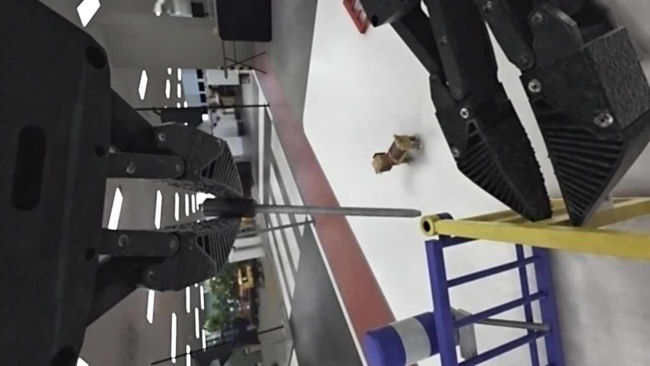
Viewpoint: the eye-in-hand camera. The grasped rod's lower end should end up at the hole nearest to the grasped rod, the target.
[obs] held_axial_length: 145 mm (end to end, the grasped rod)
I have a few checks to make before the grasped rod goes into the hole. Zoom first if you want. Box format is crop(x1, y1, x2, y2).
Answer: crop(360, 160, 460, 260)
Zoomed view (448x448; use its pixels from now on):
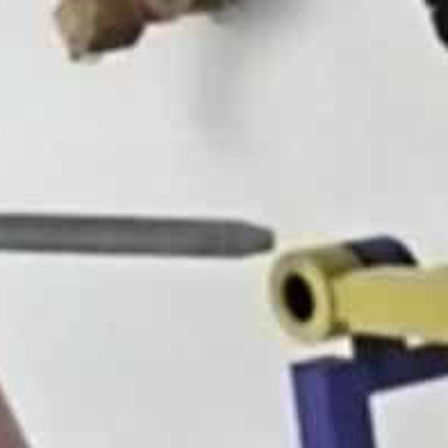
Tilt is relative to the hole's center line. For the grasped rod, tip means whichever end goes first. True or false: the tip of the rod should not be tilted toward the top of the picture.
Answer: False
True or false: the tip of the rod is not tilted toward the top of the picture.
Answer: True
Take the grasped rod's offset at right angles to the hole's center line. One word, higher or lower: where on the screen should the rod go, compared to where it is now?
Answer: lower
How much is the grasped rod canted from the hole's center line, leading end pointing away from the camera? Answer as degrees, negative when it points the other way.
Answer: -20
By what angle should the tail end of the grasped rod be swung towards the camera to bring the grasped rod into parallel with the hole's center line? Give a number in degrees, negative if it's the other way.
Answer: 20
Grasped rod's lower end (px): (272, 240)
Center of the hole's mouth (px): (297, 298)
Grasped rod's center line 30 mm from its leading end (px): (67, 234)
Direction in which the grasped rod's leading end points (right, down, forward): [1.00, 0.03, -0.04]
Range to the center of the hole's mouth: 20.9 cm
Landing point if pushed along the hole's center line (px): (290, 237)
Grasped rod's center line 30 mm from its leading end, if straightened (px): (96, 272)
